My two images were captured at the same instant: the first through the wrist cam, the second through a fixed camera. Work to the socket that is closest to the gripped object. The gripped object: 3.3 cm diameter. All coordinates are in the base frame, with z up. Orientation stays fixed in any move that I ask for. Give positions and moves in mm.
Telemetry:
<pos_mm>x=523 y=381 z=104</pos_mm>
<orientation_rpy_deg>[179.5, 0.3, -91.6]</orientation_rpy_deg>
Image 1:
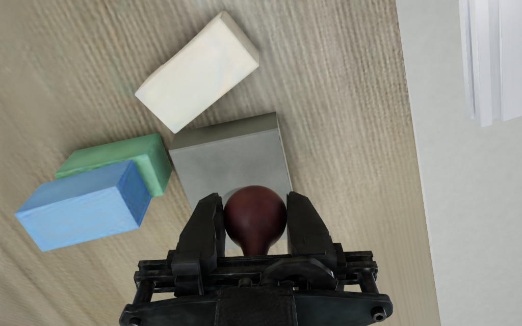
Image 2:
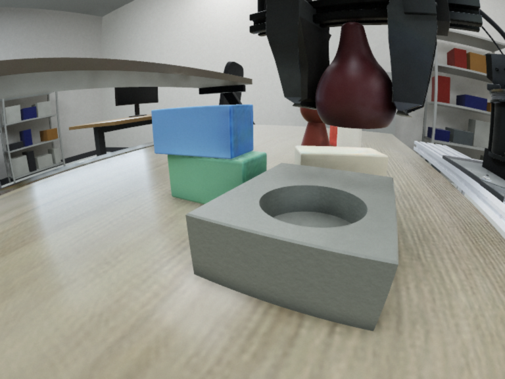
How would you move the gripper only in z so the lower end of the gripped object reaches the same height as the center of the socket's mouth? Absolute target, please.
x=523 y=381 z=76
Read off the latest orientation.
[179.5, 0.3, -91.6]
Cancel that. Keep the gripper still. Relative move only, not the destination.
x=0 y=0 z=0
